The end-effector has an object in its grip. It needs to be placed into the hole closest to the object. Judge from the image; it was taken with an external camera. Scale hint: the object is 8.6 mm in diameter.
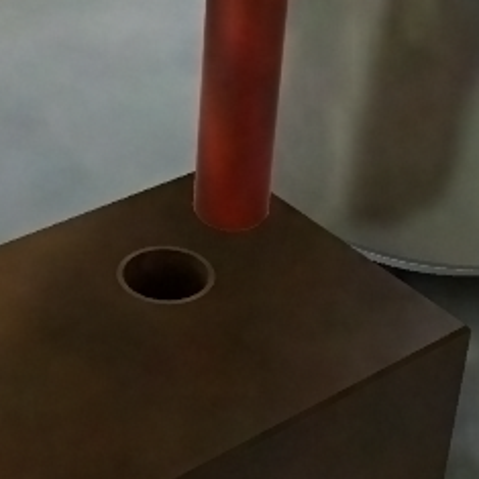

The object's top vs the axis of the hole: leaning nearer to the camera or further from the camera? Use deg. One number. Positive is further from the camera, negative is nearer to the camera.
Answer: -2
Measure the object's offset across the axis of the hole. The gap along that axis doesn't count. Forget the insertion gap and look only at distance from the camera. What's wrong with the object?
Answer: Too far from the camera.
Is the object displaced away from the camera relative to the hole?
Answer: Yes
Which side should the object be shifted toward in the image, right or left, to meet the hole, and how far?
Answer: Left, 6.9 mm
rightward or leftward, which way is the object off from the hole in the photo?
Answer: rightward
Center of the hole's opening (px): (166, 274)
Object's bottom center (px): (230, 210)
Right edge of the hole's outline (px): (209, 277)
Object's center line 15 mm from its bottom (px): (239, 97)
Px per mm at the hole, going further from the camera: 5.1
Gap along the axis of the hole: 8.8 mm
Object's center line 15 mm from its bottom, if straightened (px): (239, 95)
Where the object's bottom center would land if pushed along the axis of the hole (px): (225, 273)
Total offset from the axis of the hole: 7.0 mm
